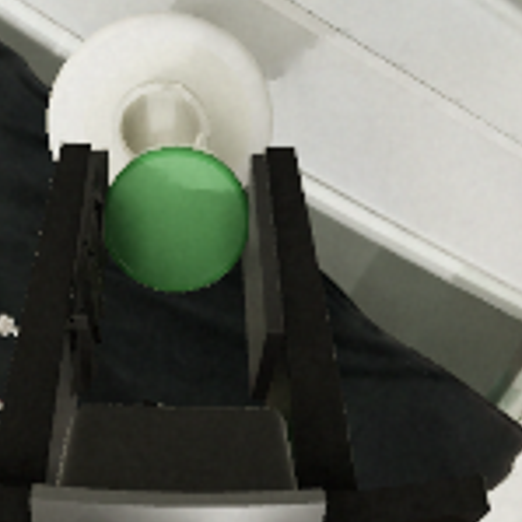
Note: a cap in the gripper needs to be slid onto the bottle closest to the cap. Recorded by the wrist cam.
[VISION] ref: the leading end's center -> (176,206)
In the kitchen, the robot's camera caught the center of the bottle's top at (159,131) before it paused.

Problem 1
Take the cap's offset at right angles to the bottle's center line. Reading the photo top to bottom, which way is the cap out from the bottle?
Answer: Toward the bottom
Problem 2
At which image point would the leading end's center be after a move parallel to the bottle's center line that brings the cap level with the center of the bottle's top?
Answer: (176,190)
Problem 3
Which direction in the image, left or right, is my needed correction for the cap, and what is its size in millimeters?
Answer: Left, 4 mm
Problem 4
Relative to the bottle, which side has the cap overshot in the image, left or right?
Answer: Right
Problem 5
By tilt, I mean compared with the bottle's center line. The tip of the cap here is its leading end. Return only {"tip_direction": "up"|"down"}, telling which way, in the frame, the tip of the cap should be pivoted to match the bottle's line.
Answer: {"tip_direction": "up"}
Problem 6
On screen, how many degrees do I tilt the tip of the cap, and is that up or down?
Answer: 6°, up
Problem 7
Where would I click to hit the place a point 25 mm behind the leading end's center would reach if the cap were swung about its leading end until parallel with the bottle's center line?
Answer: (175,232)
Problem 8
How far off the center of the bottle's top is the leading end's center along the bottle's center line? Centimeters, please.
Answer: Hard to tell from nearly end-on: about 0 to 2.1 cm. A look from the side would help.
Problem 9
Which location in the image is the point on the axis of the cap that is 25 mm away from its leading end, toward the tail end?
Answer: (176,221)
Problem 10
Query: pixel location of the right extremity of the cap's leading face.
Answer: (241,205)
